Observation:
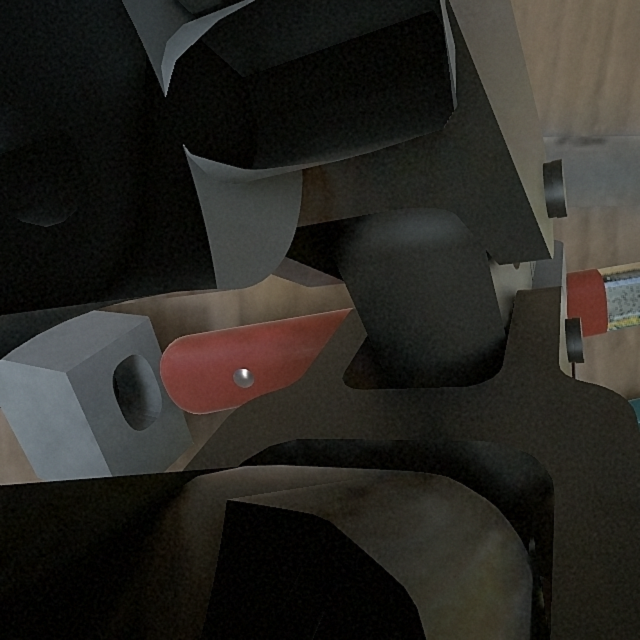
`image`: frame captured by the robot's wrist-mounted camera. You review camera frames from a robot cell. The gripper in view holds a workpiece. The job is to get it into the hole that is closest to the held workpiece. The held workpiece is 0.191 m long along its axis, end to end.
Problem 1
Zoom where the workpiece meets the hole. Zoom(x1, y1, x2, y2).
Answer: zoom(20, 300, 360, 640)
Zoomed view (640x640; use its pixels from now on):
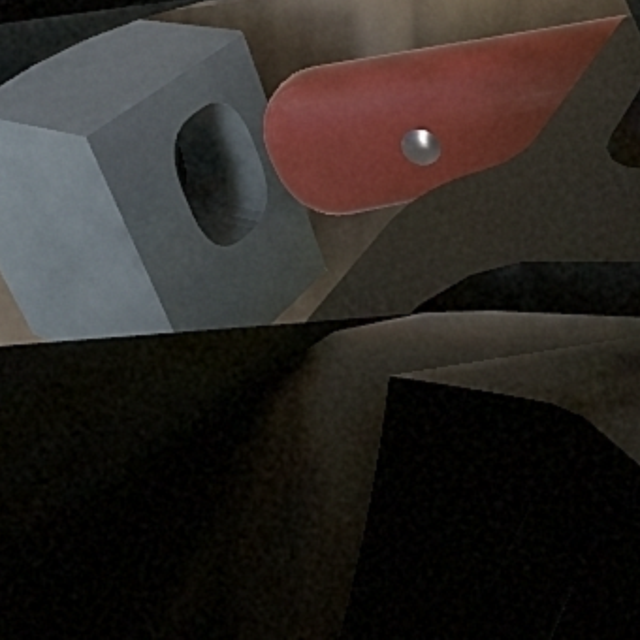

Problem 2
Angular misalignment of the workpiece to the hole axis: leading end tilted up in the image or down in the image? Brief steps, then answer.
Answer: Leading end at (277, 150)
30 mm back along its center line: (529, 106)
If it were straight, that would be at (495, 191)
The difference has a component of 94.9 px up in the image
At about 9.77 px/mm, that's 94.9 / 9.77 = 9.7 mm
Its rear end leans asin(9.7 / 30) = 19° that way, so its leading end points down in the image
=> down

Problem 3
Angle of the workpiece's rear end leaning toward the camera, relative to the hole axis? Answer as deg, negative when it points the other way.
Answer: -14

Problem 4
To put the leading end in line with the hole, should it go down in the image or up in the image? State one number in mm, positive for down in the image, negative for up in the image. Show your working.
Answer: Leading end at (277, 150), hole at (222, 175)
Gap along the axis ≈ 10.3 mm
Pushed straight in, it lands at (214, 139)
Its miss has a component of 33.7 px up in the image
Scale that way ≈ 8.56 px/mm
Offset = 33.7 / 8.56 = 3.9 mm
=> 3.9

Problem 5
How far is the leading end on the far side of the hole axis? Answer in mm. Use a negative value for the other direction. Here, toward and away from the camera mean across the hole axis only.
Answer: -2.6
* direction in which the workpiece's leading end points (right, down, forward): [-0.96, 0.18, 0.22]
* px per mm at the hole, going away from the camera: 6.4
